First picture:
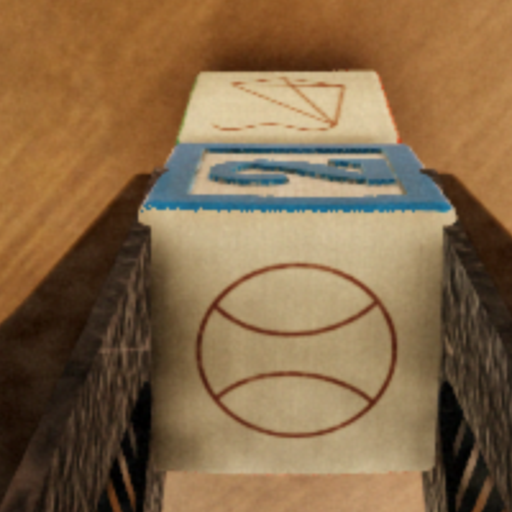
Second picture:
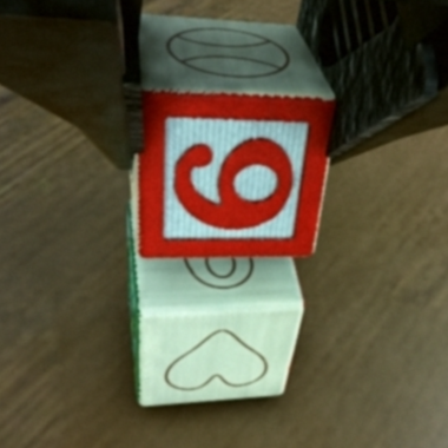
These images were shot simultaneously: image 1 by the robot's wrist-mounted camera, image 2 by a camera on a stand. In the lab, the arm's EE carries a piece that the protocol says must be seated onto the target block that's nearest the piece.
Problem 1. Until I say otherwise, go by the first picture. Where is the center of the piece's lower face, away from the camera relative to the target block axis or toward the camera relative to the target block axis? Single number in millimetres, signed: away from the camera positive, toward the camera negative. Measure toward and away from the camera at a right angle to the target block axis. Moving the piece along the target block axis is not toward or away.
-2
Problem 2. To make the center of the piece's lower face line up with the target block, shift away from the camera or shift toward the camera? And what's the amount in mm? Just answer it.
2 mm away
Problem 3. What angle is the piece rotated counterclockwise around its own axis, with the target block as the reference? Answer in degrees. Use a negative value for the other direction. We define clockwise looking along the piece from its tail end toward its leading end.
-1.1
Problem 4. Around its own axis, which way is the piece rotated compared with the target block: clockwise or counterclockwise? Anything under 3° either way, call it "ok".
ok
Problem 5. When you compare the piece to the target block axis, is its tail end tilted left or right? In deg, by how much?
0.6° right
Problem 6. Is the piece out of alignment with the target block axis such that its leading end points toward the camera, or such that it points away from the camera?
Away
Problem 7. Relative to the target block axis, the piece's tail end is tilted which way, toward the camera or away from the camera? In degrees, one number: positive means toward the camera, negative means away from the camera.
10.4
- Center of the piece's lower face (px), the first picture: (291, 254)
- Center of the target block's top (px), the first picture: (288, 239)
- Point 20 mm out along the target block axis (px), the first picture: (289, 319)
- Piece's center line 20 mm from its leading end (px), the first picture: (294, 314)
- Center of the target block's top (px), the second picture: (214, 247)
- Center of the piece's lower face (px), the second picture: (217, 212)
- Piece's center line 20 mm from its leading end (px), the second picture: (224, 111)
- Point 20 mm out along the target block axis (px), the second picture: (222, 165)
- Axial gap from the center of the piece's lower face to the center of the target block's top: 7 mm
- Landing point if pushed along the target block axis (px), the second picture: (214, 241)
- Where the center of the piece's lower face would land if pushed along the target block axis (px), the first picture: (291, 228)
